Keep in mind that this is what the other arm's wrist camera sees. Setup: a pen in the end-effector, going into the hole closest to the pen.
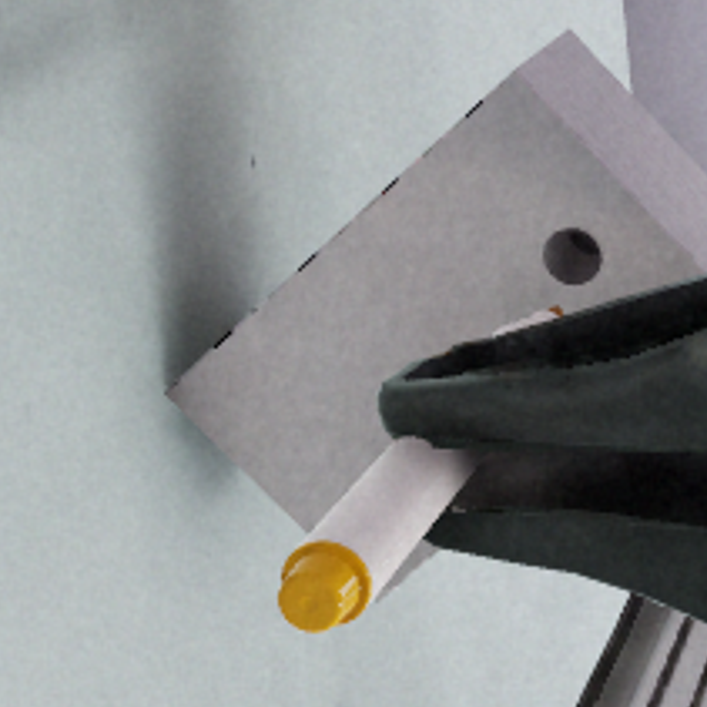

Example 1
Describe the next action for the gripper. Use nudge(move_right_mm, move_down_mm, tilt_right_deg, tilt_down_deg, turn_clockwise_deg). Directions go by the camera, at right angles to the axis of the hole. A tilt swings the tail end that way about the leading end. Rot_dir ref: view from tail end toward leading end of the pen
nudge(-2.7, -1.9, 1, 0, 0)
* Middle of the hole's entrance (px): (572, 256)
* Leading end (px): (556, 312)
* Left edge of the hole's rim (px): (542, 256)
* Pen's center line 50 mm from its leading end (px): (438, 451)
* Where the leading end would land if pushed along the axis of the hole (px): (590, 269)
